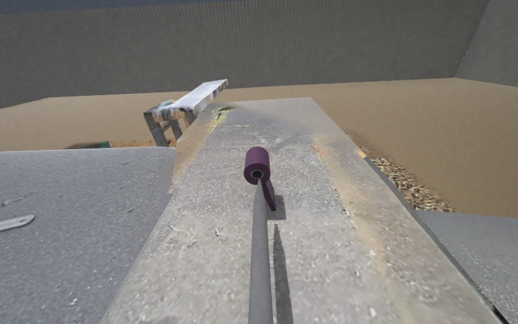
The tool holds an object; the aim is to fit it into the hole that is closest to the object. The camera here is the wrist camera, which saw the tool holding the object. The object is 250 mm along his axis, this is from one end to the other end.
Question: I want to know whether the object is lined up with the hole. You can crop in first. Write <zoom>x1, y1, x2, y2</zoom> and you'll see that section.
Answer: <zoom>220, 130, 320, 230</zoom>
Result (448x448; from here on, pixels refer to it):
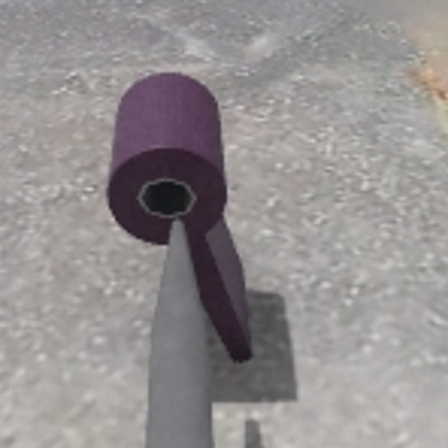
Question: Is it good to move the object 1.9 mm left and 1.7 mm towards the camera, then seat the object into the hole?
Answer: Yes. It's already straight, so go ahead.
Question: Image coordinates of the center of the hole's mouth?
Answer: (167, 198)
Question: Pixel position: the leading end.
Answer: (178, 224)
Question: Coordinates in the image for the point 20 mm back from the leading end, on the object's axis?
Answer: (178, 305)
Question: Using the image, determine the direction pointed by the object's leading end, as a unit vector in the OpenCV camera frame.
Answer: [0.00, -0.52, 0.86]
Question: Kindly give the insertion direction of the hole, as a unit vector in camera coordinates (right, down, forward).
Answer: [0.00, -0.51, 0.86]
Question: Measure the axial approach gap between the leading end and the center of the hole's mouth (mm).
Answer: 5.2
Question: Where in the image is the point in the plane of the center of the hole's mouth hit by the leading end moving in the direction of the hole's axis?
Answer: (177, 206)
